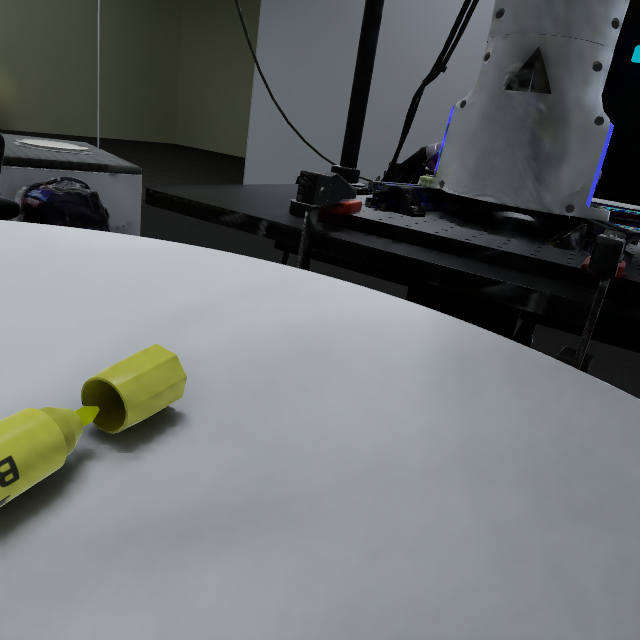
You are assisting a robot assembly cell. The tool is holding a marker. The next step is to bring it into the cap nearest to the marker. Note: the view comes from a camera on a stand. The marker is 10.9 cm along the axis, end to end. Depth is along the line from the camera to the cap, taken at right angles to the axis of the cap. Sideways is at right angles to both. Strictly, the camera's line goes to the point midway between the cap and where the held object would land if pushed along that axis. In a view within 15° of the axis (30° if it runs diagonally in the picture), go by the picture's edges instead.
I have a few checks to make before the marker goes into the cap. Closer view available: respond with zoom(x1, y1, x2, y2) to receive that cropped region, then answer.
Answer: zoom(0, 340, 180, 520)
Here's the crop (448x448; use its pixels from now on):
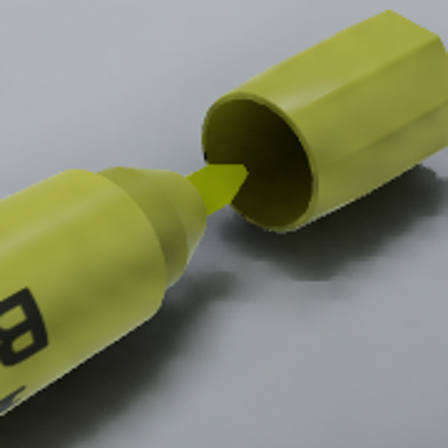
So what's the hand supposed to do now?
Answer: It's lined up and straight, so push it straight in.
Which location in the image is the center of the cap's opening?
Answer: x=257, y=163
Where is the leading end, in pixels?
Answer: x=234, y=174
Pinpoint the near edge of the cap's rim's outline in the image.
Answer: x=300, y=140
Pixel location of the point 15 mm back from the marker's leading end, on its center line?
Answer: x=112, y=241
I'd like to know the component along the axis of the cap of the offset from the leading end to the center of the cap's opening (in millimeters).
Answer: 2.6
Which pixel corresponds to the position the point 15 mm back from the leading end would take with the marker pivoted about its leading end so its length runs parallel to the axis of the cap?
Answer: x=110, y=242
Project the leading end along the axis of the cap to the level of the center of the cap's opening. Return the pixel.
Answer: x=253, y=163
